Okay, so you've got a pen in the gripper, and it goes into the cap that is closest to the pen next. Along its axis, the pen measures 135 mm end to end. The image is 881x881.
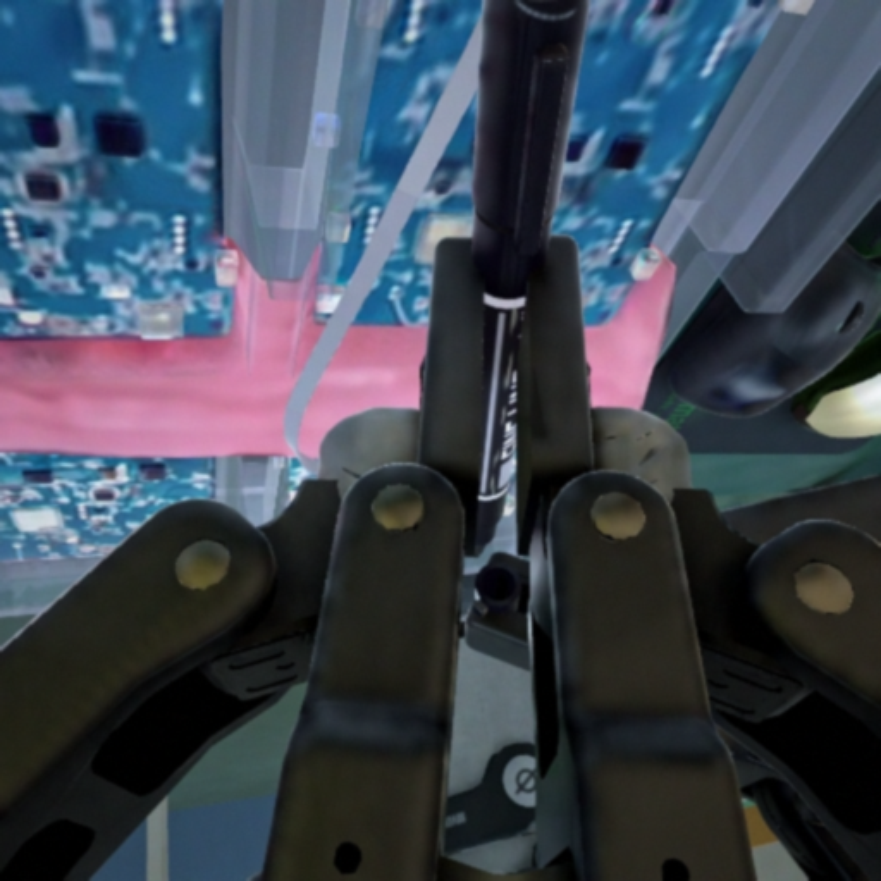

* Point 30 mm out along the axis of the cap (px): [506, 531]
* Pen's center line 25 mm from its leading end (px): [481, 510]
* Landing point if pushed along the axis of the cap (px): [476, 556]
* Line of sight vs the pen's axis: 22.6°

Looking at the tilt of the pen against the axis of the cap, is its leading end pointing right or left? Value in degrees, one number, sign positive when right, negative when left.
-0.7
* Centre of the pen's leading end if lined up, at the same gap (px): [498, 583]
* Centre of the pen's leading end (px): [476, 556]
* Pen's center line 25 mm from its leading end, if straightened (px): [479, 510]

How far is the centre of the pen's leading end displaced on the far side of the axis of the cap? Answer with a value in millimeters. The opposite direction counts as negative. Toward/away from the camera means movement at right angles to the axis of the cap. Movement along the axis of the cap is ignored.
6.1

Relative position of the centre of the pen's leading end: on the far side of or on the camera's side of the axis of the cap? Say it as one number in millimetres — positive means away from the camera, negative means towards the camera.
6.1
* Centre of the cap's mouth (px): [498, 584]
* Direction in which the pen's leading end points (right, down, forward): [0.00, 0.51, 0.86]
